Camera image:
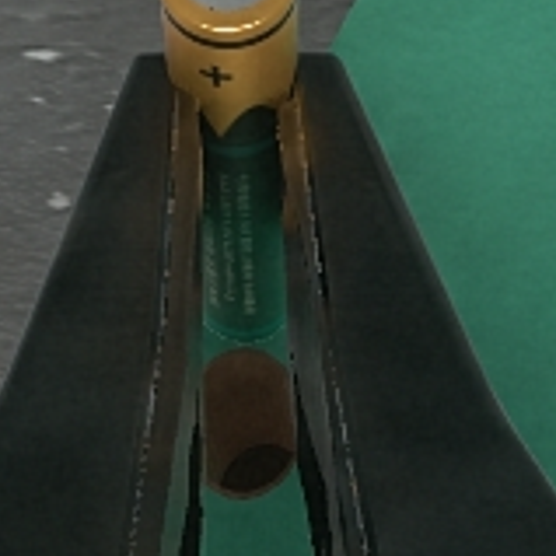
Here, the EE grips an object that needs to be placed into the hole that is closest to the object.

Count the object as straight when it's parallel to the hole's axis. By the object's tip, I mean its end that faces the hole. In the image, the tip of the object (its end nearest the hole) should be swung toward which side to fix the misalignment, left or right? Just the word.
right
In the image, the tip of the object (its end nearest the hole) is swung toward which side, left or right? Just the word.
left
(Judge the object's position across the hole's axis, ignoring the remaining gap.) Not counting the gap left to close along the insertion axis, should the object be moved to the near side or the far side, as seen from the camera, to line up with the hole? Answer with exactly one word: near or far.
near
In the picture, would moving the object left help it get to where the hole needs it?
Yes
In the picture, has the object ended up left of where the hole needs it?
No
